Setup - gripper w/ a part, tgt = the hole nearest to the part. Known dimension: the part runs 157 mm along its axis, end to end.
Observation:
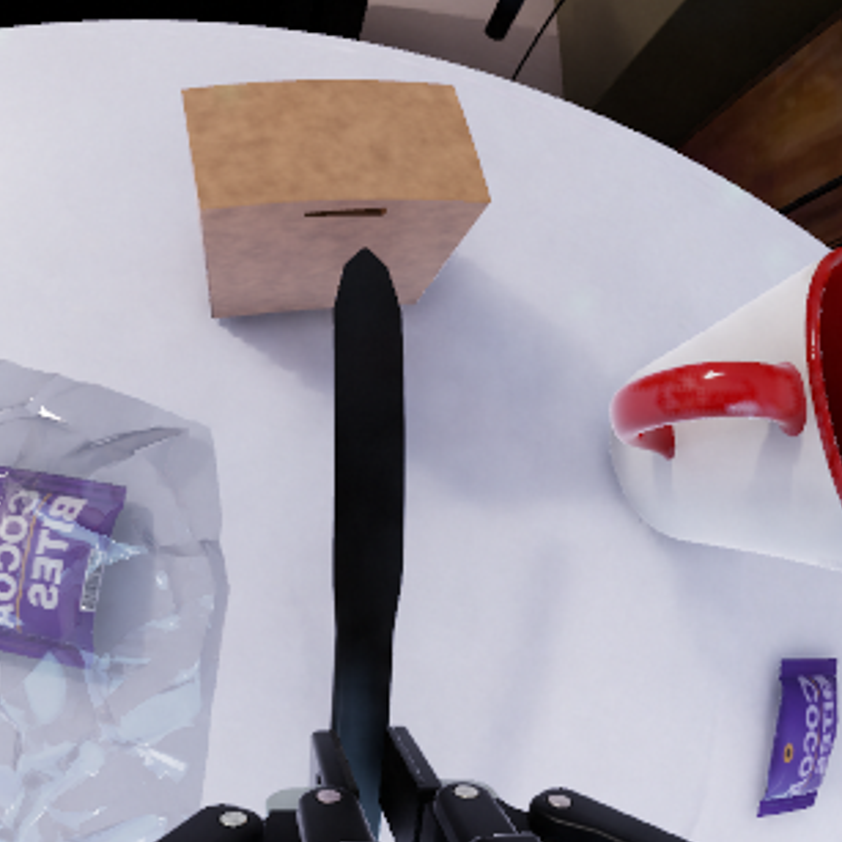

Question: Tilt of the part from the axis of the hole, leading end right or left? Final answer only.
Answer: Right

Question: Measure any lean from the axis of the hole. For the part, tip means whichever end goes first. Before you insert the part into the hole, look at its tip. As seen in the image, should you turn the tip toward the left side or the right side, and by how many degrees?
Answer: The left side, 9 degrees

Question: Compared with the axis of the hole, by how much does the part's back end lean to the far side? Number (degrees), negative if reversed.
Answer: 8

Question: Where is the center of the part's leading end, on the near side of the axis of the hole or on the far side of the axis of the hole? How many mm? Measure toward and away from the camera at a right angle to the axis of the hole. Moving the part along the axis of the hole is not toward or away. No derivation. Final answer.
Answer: Near side, 2.2 mm

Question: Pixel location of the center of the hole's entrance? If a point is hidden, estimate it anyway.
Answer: (345, 214)

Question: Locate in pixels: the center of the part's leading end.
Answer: (365, 247)

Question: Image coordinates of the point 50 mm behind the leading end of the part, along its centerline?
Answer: (368, 457)

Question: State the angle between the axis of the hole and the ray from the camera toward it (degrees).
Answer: 61°

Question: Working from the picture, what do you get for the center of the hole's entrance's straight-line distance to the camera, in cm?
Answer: 16.5 cm

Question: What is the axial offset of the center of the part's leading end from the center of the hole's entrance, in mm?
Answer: 11.2 mm

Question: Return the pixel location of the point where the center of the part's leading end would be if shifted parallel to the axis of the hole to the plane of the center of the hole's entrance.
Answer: (356, 208)

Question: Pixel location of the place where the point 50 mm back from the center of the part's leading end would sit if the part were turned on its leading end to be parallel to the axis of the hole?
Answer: (401, 454)
